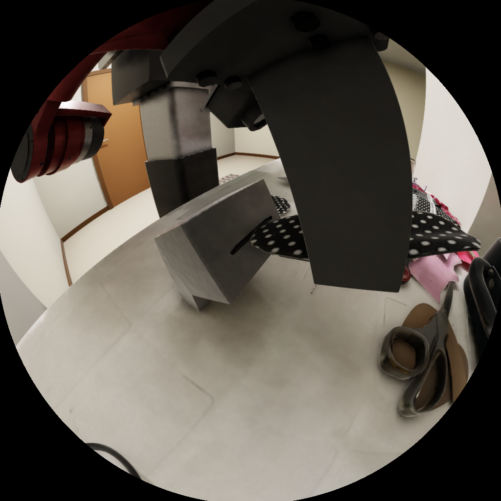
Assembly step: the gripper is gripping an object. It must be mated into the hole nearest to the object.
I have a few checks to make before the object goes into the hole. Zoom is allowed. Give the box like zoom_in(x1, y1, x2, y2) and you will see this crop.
zoom_in(201, 50, 501, 350)
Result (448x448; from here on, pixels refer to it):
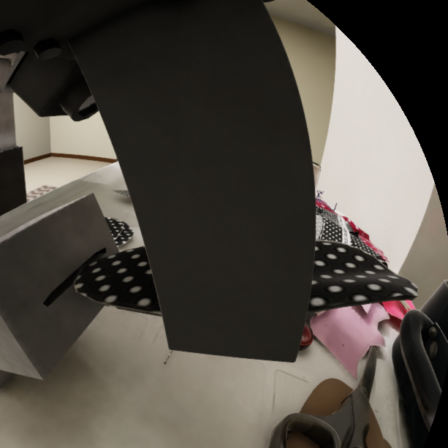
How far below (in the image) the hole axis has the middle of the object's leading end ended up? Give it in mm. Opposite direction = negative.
0.0
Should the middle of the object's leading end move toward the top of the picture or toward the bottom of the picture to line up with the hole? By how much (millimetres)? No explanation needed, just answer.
0.0 mm
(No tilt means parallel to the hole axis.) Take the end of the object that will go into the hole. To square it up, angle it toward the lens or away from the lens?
Away from the lens
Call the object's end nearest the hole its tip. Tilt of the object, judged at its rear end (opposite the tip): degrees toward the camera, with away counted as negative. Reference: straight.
-2°
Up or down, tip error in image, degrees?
Up 6°
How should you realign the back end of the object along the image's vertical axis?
Tilt it up
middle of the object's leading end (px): (81, 271)
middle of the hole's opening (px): (79, 272)
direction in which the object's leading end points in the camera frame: [-0.77, -0.02, 0.63]
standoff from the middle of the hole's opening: 1.3 mm
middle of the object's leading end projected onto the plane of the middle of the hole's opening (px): (79, 272)
